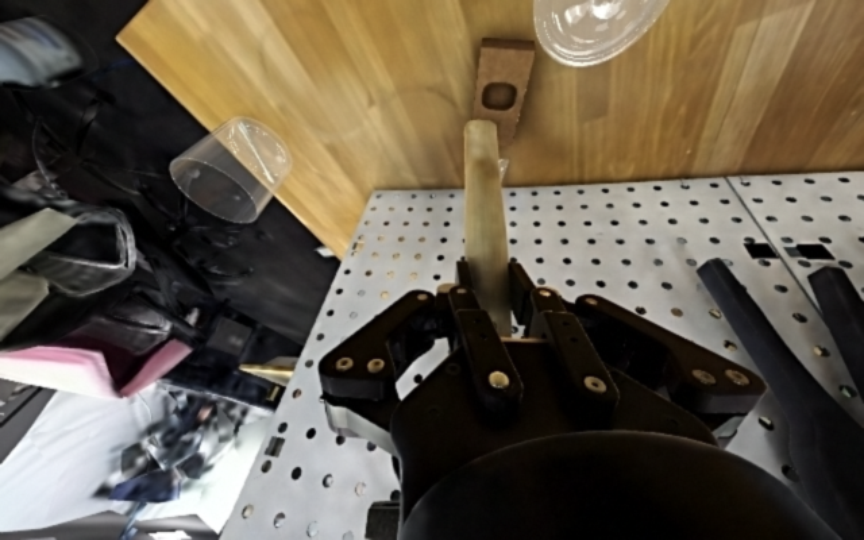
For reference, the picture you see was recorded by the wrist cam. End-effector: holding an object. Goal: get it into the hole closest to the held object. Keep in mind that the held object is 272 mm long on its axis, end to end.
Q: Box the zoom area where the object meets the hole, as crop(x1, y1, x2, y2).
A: crop(380, 40, 590, 250)
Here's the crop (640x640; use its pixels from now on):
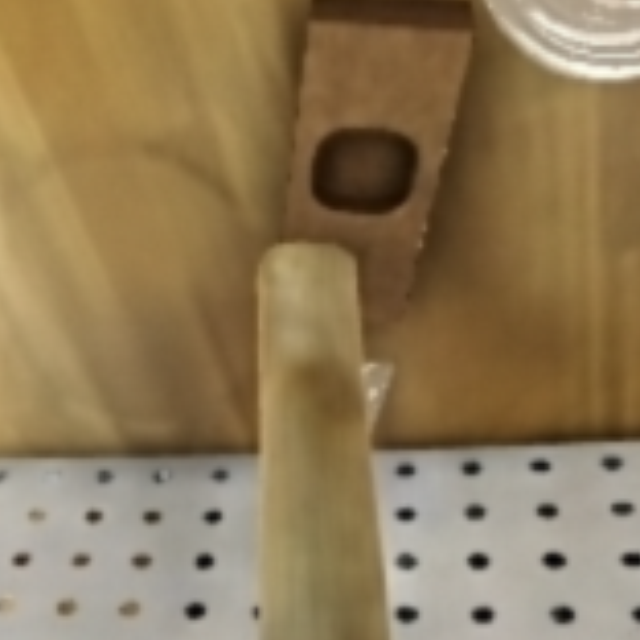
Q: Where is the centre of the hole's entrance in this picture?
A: (363, 172)
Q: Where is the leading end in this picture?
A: (305, 272)
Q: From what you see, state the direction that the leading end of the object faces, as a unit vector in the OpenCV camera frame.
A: [0.05, -0.89, 0.46]
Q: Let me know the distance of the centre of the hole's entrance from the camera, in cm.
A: 29.5 cm
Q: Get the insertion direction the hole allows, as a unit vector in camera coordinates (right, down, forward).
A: [0.17, -0.80, 0.58]
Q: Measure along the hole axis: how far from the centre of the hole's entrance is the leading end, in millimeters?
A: Unclear at this size: probably 24 to 55 mm. A closer look would help.
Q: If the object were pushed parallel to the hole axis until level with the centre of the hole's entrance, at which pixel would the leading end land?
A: (312, 220)
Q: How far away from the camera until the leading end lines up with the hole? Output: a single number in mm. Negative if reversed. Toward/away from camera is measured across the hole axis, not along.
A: -13.2
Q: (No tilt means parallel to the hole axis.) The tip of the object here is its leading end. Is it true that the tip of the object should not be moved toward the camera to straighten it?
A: Yes
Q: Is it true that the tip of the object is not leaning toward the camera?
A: No
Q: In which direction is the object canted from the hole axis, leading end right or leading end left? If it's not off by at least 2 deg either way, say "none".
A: left
